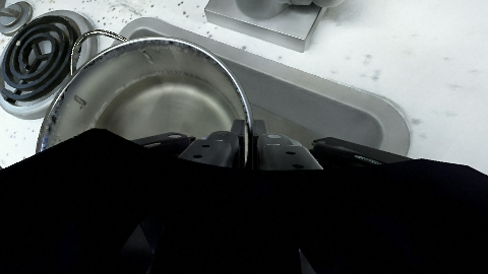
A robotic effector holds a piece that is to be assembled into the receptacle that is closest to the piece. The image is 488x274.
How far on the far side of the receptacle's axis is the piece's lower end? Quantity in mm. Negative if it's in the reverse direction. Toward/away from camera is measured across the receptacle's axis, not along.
9
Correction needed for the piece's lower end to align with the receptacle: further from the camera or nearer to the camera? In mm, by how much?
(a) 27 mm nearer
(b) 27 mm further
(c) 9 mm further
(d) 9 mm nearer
d
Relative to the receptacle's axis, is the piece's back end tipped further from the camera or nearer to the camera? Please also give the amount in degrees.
4.0 degrees nearer
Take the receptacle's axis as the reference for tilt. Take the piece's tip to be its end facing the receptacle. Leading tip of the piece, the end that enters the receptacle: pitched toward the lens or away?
Away
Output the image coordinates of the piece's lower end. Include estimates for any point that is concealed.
(167, 151)
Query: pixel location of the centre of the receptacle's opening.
(186, 144)
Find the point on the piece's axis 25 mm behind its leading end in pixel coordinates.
(157, 145)
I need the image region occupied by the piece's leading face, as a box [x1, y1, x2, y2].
[106, 90, 235, 226]
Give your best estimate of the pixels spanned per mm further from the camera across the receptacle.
1.2
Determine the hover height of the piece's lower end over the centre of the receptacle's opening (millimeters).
7
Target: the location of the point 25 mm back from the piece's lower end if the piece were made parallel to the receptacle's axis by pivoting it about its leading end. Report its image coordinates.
(154, 146)
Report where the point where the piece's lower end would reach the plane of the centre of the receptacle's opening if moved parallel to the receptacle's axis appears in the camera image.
(170, 152)
